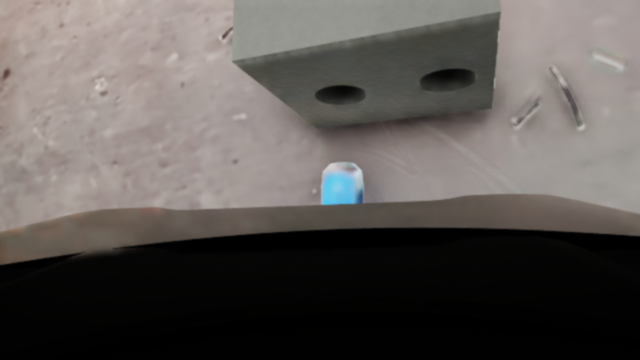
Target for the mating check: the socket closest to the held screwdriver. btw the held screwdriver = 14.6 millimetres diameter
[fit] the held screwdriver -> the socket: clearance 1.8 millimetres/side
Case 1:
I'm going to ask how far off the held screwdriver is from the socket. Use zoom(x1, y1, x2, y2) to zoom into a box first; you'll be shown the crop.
zoom(270, 50, 430, 210)
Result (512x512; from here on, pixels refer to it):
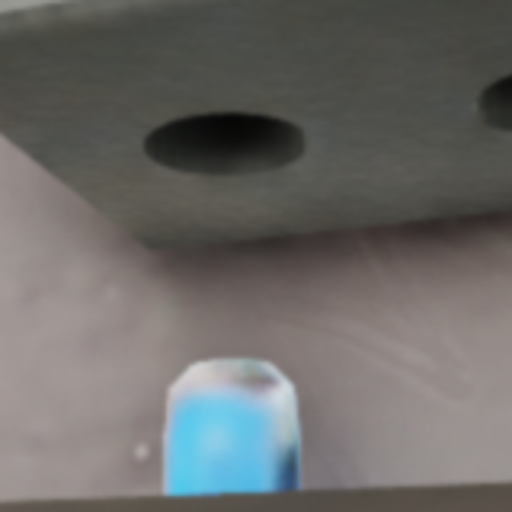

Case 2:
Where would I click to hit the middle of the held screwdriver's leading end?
[231, 362]

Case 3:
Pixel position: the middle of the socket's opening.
[226, 146]

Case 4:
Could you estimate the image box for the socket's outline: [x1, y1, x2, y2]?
[142, 112, 309, 175]

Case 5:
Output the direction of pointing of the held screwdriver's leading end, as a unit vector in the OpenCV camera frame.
[0.00, -0.99, 0.16]

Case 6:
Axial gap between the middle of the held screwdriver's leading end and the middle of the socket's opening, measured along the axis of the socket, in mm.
23.9 mm

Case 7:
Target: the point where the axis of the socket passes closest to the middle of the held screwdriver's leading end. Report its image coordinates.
[228, 357]

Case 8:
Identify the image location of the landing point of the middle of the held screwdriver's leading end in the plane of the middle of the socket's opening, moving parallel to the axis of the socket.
[229, 153]

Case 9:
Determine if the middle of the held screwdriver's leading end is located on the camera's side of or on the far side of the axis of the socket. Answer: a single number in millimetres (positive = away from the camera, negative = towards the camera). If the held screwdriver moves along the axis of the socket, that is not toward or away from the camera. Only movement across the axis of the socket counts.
2.1

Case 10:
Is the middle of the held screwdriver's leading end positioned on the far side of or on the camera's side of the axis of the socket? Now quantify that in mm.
Far side, 2.1 mm

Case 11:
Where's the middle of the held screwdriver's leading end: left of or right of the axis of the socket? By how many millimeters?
Right, 0.3 mm

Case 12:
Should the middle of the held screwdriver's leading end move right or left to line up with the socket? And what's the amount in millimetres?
Left, 0.3 mm

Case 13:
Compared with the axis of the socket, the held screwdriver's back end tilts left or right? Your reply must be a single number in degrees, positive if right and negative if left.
0

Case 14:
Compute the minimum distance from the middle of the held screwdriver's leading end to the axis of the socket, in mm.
2.2 mm
